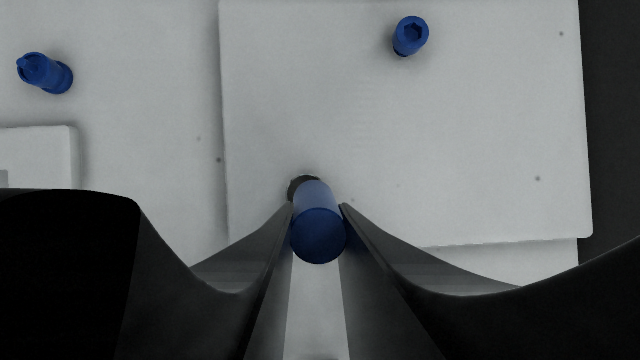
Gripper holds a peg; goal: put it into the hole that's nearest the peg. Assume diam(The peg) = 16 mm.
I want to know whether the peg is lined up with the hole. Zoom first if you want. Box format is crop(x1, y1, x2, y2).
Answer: crop(260, 150, 360, 250)
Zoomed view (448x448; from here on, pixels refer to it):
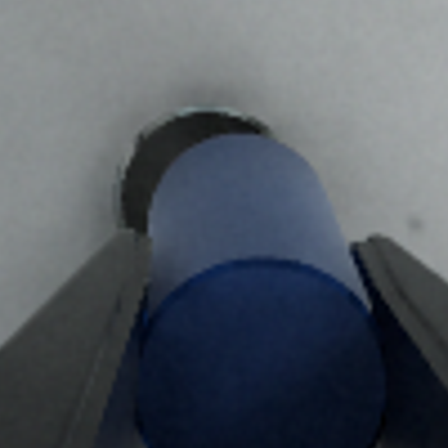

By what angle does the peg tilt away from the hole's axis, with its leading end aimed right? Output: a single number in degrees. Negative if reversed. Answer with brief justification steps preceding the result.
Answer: Leading end at [240, 221]
30 mm back along its center line: [251, 306]
If it were straight, that would be at [248, 233]
The difference has a component of 2.8 px right
At about 14.07 px/mm, that's 2.8 / 14.07 = 0.2 mm
Its tail end leans asin(0.2 / 30) = 0° that way
Answer: 0

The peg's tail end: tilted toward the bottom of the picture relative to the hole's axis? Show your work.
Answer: Leading end at [240, 221]
30 mm back along its center line: [251, 306]
If it were straight, that would be at [248, 233]
The difference has a component of 74.1 px toward the bottom of the picture
At about 14.09 px/mm, that's 74.1 / 14.09 = 5.3 mm
Its tail end leans asin(5.3 / 30) = 10° that way, so its leading end points toward the top of the picture
Answer: yes

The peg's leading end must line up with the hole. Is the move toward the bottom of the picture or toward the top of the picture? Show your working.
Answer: Leading end at [240, 221], hole at [207, 199]
Gap along the axis ≈ 4.6 mm
Pushed straight in, it lands at [239, 220]
Its miss has a component of 21.3 px toward the bottom of the picture
Scale that way ≈ 11.05 px/mm
Offset = 21.3 / 11.05 = 1.9 mm
Answer: up
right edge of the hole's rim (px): [300, 198]
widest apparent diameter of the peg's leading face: 182 px
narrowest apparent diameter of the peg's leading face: 176 px
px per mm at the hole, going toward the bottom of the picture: 11.1
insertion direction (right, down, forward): [-0.04, 0.02, 1.00]
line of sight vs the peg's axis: 12°
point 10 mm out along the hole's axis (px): [207, 200]
